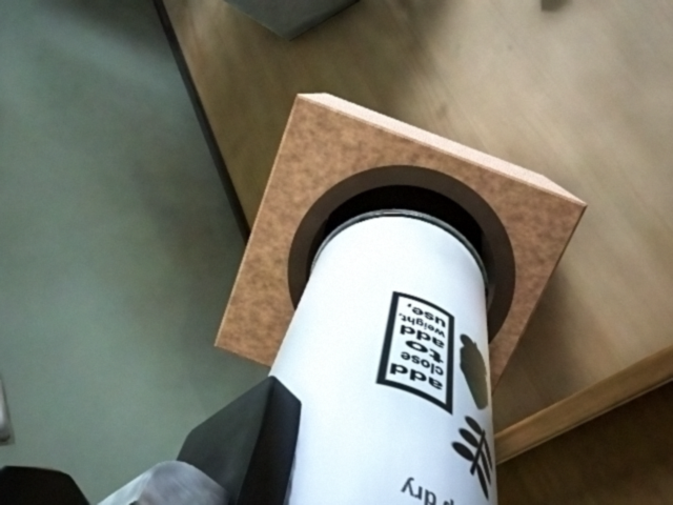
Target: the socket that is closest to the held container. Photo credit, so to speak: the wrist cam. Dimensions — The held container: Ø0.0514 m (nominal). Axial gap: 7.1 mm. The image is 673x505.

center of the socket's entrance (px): (398, 278)
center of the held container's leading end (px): (397, 289)
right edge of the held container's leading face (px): (487, 299)
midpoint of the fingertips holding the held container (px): (346, 497)
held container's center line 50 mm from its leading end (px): (375, 410)
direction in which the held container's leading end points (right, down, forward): [0.18, -0.48, 0.86]
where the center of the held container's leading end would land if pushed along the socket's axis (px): (397, 281)
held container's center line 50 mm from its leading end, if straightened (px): (391, 364)
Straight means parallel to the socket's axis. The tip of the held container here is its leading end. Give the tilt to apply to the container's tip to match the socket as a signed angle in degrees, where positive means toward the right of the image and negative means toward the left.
-3°
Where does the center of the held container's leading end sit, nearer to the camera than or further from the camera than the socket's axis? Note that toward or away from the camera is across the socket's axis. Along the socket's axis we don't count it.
further
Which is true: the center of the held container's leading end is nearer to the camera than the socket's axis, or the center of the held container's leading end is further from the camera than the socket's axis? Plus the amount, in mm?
further, 0.9 mm
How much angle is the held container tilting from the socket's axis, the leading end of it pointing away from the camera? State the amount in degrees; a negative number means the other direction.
-14
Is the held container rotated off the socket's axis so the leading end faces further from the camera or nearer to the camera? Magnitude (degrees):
nearer, 14°
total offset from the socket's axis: 1.0 mm
